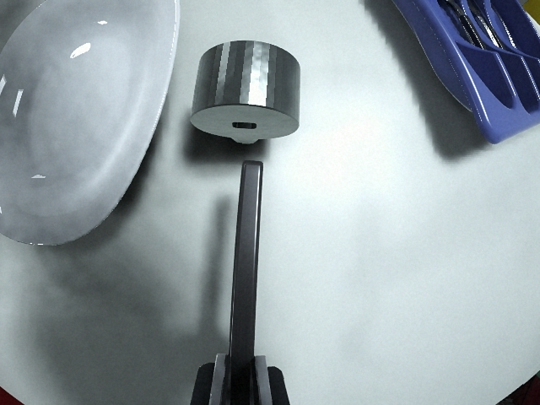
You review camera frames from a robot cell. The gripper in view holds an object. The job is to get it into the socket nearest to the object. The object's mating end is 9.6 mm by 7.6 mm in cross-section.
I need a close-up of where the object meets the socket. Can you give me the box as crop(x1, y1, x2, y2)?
crop(170, 60, 340, 230)
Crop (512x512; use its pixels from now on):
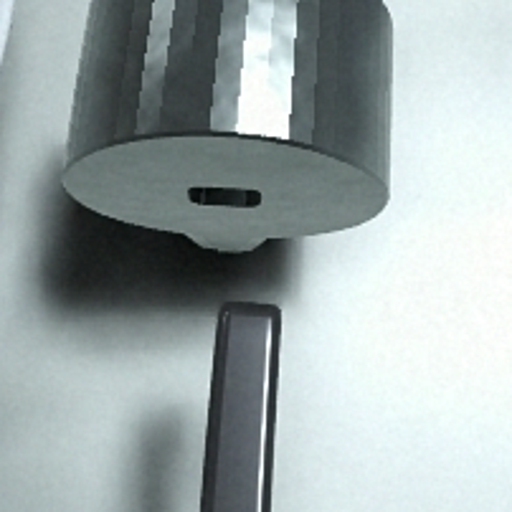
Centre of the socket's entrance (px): (224, 197)
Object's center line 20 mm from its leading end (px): (240, 443)
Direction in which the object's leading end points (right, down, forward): [0.06, -0.99, 0.11]
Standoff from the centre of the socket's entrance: 18 mm
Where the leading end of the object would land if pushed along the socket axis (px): (258, 182)
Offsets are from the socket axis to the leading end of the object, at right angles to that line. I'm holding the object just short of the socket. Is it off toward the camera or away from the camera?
It's off toward the camera.
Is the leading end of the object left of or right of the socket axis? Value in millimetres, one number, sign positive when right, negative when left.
5
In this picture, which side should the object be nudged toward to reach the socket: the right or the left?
It should be nudged toward the left.
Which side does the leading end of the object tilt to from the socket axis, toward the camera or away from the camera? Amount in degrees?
Away, 6°
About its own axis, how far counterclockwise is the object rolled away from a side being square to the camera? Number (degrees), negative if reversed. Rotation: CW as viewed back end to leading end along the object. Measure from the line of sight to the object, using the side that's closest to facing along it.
1
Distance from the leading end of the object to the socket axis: 10 mm
